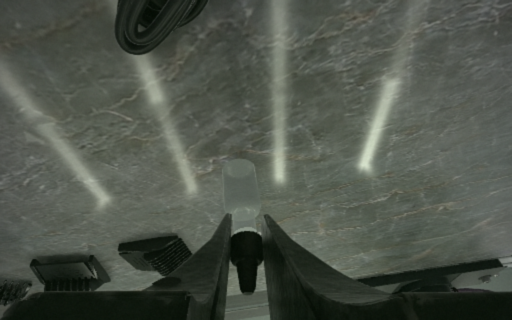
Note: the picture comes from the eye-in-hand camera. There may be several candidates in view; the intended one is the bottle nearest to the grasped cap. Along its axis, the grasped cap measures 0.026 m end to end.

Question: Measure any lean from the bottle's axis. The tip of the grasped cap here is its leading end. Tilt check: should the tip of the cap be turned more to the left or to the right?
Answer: left
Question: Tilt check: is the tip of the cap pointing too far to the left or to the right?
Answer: right
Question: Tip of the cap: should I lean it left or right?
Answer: Left.
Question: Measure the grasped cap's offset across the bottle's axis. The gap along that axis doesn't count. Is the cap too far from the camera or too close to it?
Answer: Too close to the camera, by 4.7 mm.
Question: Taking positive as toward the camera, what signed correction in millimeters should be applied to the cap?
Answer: -4.7 mm
